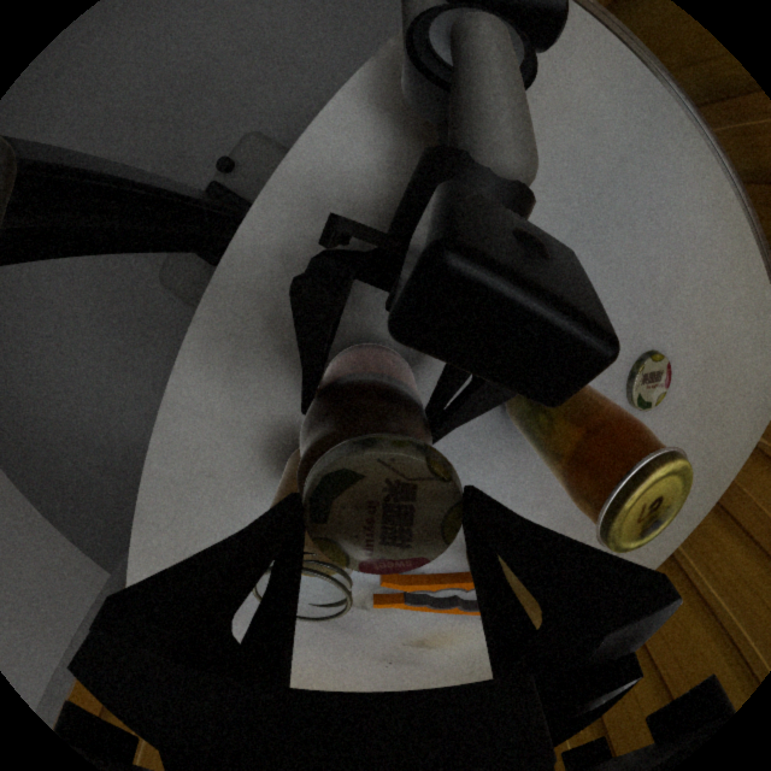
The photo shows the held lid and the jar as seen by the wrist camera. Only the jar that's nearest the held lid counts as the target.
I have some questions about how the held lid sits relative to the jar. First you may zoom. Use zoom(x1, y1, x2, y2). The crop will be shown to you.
zoom(210, 320, 540, 650)
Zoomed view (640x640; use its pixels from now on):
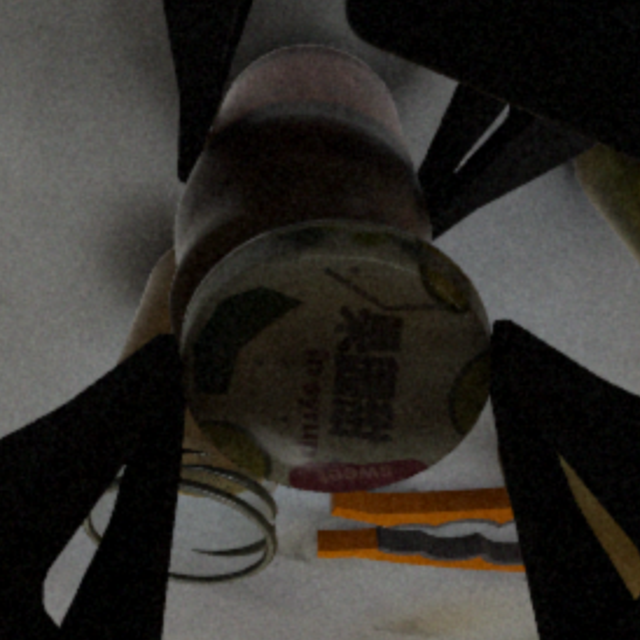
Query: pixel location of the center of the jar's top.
(298, 336)
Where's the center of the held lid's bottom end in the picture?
(336, 358)
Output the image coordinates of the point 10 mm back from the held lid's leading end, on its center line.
(337, 390)
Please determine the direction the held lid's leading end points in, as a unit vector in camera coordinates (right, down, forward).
[-0.02, -0.24, 0.97]
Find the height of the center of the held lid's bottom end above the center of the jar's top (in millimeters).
6.2 mm
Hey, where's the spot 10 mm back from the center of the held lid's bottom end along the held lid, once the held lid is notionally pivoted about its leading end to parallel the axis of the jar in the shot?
(337, 394)
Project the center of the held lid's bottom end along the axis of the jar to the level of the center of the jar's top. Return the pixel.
(335, 338)
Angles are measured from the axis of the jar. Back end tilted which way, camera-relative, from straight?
Toward the camera.
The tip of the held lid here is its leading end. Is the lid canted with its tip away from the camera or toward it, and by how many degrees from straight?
Tip away from the camera, 7°
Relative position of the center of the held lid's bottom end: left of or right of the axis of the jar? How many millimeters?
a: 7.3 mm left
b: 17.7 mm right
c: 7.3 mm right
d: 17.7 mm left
c
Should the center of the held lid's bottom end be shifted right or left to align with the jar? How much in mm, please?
Left, 7.3 mm
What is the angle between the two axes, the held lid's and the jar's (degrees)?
7°
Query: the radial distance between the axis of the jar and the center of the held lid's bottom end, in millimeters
7.4 mm
